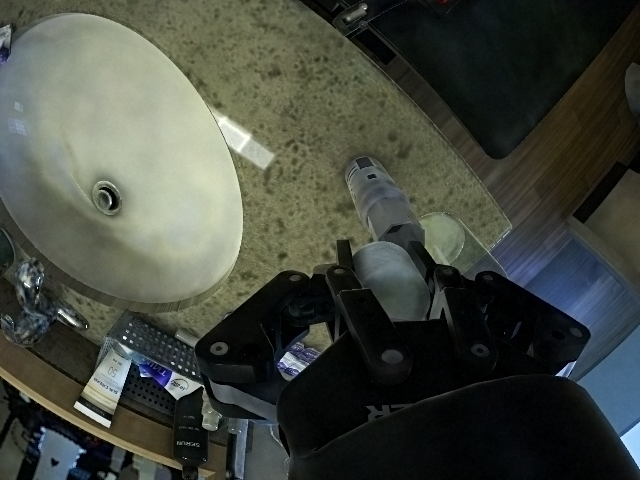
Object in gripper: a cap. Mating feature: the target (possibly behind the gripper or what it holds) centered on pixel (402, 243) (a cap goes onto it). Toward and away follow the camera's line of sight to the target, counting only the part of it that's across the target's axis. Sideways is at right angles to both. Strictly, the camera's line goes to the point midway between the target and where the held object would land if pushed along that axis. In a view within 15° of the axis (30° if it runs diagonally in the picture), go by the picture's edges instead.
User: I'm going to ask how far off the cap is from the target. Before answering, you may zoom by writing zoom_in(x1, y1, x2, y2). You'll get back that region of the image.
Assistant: zoom_in(270, 210, 430, 370)
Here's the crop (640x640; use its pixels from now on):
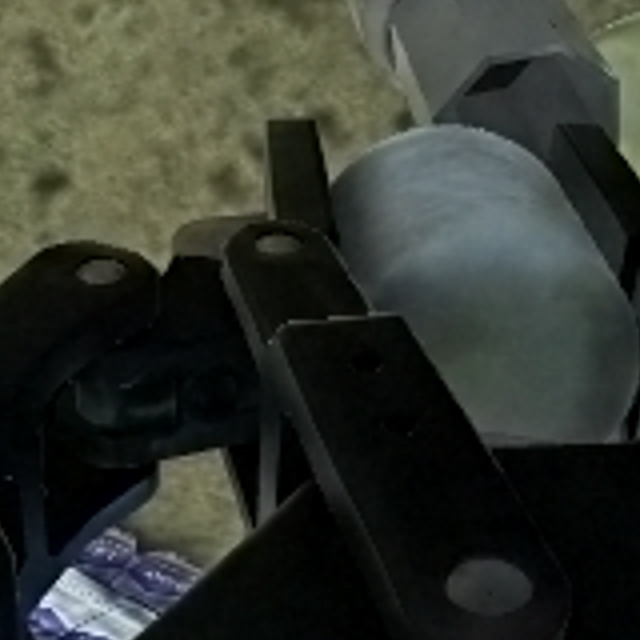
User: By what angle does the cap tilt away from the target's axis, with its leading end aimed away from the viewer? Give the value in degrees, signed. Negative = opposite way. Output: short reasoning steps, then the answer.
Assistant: If it were straight, the cap would be seen about 40° from end-on
It's seen about 27° from end-on
Its tail end leans 40 - 27 = 13° toward the viewer, so its leading end points away from the viewer
So: 13
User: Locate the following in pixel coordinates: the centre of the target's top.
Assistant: (529, 132)
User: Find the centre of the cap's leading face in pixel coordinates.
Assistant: (440, 240)
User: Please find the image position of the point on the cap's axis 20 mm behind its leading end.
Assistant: (465, 311)
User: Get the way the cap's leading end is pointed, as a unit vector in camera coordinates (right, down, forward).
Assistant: [0.03, -0.33, 0.94]
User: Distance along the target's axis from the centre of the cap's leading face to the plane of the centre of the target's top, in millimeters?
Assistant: 15.7 mm
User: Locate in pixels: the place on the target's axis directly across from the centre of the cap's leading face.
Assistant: (561, 195)
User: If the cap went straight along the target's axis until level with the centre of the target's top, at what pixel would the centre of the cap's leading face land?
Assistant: (417, 174)
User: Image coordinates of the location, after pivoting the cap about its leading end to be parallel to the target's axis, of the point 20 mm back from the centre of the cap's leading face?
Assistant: (475, 339)
